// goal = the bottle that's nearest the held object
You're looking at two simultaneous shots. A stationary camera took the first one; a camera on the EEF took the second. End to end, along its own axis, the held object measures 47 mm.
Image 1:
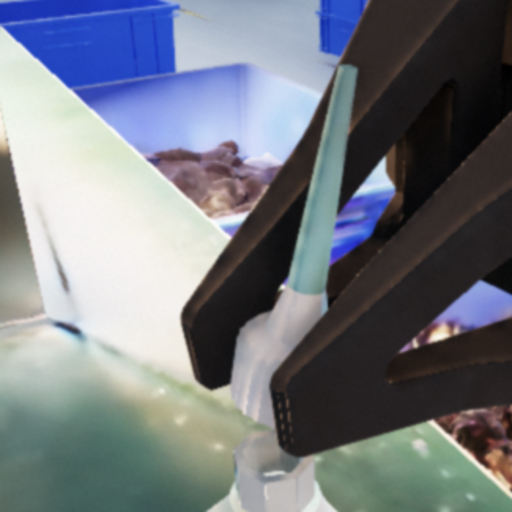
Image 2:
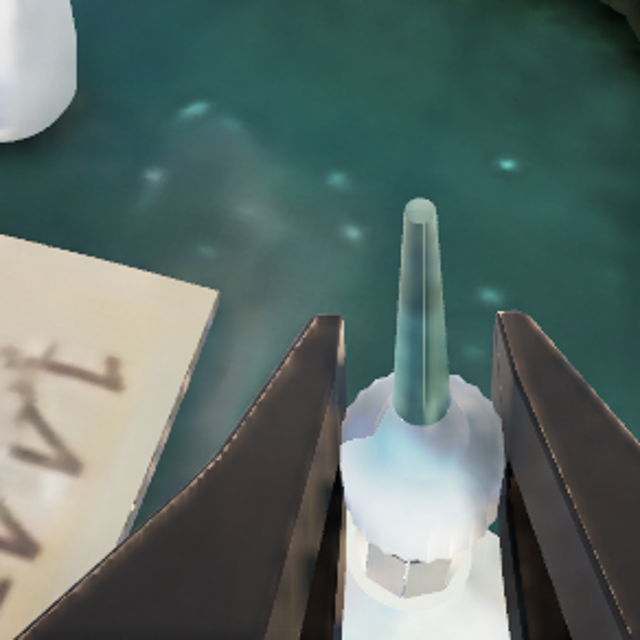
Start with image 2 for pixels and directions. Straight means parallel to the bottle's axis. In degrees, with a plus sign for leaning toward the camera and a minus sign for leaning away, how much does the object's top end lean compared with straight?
+9°
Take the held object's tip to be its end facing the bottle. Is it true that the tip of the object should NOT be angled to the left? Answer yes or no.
no
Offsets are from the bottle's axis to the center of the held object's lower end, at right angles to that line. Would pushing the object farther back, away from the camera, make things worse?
No
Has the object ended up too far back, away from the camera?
No
